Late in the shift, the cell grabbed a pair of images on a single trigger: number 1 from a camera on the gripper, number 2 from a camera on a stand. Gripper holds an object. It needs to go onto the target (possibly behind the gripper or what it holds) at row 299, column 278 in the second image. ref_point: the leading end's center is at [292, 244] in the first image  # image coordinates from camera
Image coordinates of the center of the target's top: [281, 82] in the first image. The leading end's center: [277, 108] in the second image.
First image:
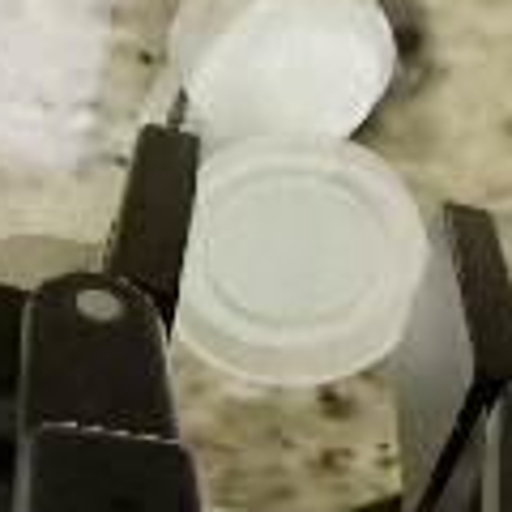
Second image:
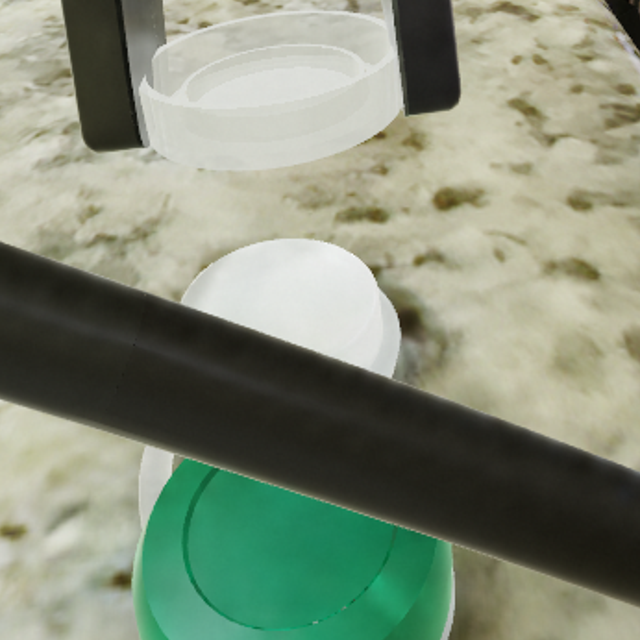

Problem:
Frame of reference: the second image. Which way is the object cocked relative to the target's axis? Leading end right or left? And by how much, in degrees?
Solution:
1 deg right
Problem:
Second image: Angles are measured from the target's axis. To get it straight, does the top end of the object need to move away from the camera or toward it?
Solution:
Toward
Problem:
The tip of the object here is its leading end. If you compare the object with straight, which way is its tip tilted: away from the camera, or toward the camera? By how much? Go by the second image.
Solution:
Toward the camera, 10 degrees
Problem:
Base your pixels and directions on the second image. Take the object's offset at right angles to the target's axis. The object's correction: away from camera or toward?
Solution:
Away from the camera.
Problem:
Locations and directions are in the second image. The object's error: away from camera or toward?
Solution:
Toward the camera.
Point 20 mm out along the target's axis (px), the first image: [279, 170]
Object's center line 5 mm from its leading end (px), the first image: [292, 266]
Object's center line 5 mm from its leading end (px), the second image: [272, 70]
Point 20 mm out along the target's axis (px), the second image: [265, 176]
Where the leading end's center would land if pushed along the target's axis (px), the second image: [296, 310]
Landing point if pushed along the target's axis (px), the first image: [293, 99]
